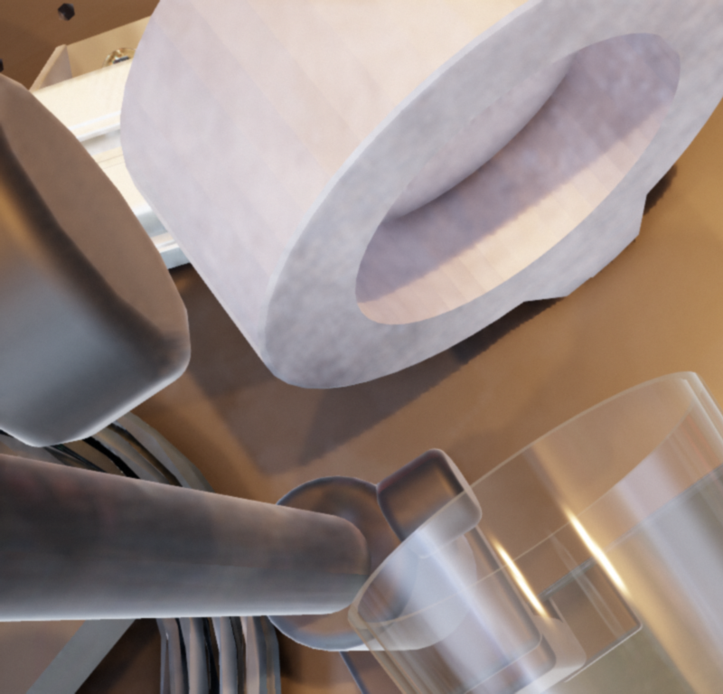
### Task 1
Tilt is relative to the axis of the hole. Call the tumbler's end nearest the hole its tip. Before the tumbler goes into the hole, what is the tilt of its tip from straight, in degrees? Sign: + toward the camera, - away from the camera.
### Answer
-1.6°
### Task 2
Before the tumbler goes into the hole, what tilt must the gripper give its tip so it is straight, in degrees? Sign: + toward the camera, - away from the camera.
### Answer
+1.6°
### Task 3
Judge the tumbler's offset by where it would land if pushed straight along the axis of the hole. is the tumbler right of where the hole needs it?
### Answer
no
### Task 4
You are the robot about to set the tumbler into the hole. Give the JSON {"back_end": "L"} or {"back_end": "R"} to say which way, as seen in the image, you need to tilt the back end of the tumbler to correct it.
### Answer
{"back_end": "R"}
